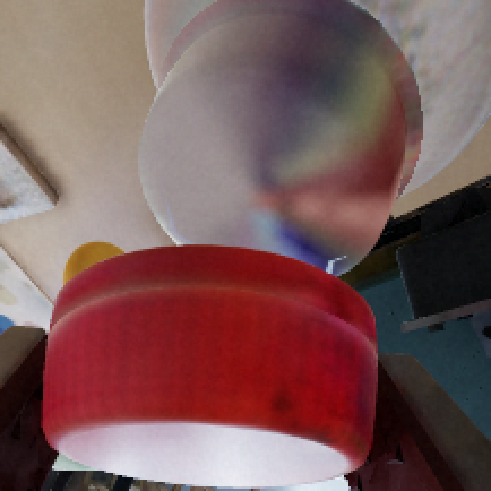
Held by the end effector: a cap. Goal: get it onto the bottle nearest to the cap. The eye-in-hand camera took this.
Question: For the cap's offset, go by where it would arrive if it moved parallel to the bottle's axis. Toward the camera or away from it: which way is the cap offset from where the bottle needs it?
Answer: Away
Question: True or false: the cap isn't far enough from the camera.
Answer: False
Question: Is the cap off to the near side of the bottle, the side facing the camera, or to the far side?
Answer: far
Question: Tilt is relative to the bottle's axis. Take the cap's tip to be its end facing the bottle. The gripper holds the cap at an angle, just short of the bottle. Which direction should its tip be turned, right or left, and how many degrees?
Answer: Right, 17 degrees
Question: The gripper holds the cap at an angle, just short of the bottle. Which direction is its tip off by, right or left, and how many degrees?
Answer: Left, 17 degrees
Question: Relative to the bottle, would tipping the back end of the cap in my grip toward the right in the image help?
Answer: No
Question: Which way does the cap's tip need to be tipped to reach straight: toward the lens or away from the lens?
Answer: Away from the lens, by 6°.
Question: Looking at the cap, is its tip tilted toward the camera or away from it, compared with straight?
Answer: toward
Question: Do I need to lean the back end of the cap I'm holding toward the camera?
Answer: Yes.
